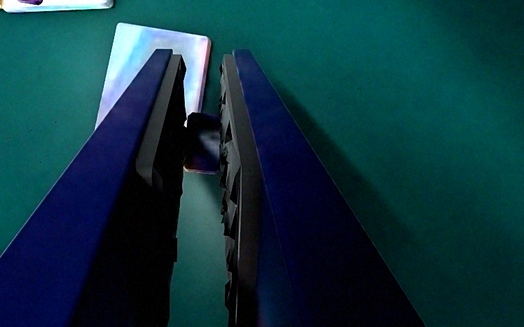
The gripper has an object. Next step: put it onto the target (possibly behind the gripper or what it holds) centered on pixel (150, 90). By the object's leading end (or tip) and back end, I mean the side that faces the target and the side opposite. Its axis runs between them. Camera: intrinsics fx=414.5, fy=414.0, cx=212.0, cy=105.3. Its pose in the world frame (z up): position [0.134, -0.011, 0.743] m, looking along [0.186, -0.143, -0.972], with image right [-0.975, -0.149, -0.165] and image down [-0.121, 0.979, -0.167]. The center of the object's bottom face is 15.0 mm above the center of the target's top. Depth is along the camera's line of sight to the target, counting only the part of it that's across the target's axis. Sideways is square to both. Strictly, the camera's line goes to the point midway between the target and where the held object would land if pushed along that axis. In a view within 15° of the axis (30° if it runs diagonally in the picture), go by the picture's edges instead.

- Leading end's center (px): (203, 143)
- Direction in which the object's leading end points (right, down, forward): [-0.01, 0.20, 0.98]
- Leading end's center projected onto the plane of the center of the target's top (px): (214, 148)

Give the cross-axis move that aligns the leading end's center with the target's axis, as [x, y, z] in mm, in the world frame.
[20.6, -13.6, 0.0]

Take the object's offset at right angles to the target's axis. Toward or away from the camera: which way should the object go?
Away from the camera

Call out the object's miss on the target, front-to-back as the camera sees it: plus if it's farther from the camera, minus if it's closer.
-24 mm

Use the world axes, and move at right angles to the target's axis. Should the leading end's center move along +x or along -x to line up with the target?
+x

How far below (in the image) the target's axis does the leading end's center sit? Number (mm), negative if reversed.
5

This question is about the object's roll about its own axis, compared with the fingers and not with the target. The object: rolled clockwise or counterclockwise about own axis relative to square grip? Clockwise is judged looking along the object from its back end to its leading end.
Clockwise

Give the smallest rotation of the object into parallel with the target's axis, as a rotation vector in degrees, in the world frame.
[-3, 10, 0]
